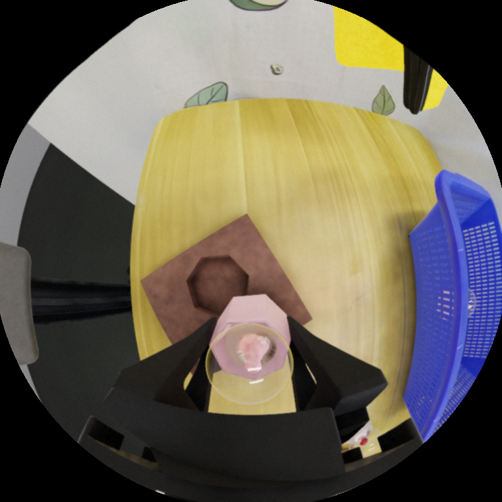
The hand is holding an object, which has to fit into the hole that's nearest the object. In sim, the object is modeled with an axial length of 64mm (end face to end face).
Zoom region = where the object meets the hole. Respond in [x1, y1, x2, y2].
[140, 180, 380, 420]
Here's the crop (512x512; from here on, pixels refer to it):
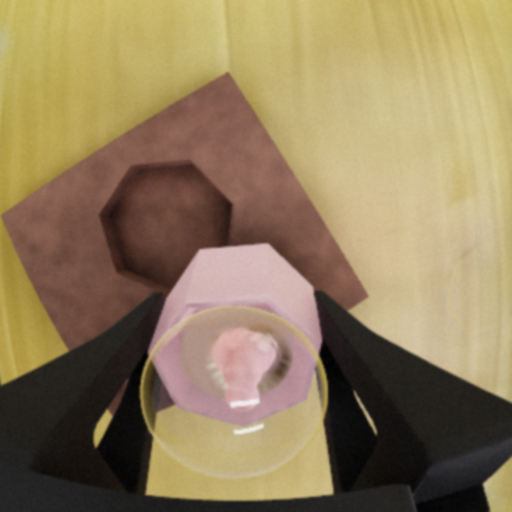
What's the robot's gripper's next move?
Swing the object's back end 14° toward the top of the picture, pivoting on its leading end. Shift the object 29.0 mm left and 26.9 mm toward the top of the picture. Then guide it straight in.
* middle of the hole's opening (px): (164, 226)
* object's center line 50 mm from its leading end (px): (236, 408)
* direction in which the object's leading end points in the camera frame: [0.02, -0.07, 1.00]
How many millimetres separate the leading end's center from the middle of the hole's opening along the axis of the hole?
Unclear when looking along the axis: about 9 to 25 mm. A look from the side would help.
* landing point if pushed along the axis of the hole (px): (241, 298)
